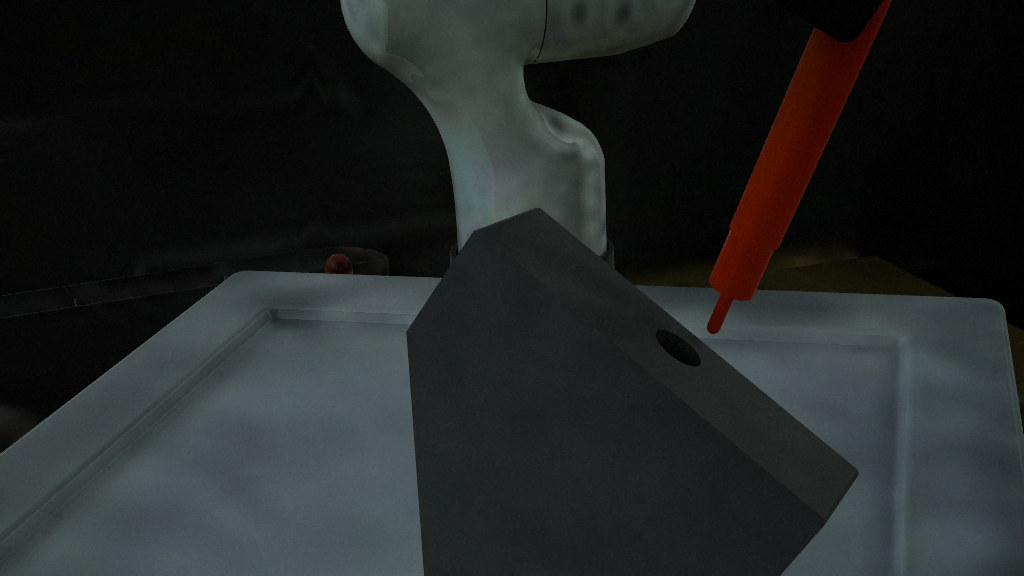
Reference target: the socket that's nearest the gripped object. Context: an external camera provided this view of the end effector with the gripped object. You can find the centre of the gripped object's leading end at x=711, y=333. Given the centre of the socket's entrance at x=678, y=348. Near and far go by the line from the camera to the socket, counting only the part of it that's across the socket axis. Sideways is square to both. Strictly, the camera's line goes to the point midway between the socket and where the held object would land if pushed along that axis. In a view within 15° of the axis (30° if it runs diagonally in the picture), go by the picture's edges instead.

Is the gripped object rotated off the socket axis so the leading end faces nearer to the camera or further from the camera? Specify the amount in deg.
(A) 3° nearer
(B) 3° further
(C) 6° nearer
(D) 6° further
D
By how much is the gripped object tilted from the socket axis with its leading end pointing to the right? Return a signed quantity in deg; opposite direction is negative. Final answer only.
13
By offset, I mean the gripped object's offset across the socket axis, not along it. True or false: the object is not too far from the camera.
False
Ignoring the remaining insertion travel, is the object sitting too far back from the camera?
Yes.
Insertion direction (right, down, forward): [-0.52, 0.75, 0.40]
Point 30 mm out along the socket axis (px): x=782, y=212
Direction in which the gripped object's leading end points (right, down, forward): [-0.30, 0.83, 0.46]
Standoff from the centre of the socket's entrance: 2.2 mm
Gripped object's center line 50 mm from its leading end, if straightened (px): x=888, y=105
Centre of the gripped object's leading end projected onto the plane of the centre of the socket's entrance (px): x=703, y=342
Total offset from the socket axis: 10.0 mm
